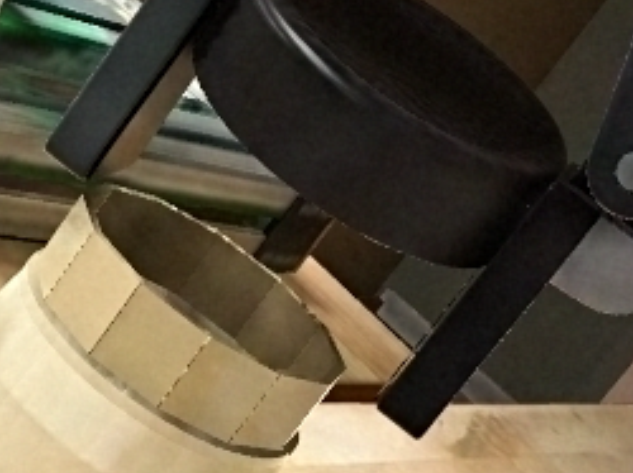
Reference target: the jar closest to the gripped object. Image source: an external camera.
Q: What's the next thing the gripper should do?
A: Swing the gripped object's upper end 7.2 degrees to the far side, pivoting on its leading end. Shift the gripped object 3.9 mm left. Then slide it straight on.
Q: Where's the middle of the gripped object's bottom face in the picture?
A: (348,149)
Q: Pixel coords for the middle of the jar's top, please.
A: (214,281)
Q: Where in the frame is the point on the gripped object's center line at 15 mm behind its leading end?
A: (414,58)
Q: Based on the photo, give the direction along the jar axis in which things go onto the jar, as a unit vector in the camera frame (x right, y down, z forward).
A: [-0.54, 0.76, 0.36]
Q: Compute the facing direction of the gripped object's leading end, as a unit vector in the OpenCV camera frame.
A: [-0.50, 0.73, 0.47]
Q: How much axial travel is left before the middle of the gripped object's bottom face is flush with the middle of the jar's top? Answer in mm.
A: 25.4 mm
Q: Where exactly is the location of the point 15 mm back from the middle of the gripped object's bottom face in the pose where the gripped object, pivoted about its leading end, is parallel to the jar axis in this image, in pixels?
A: (417,56)
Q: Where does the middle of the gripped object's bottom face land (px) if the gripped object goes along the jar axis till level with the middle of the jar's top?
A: (237,299)
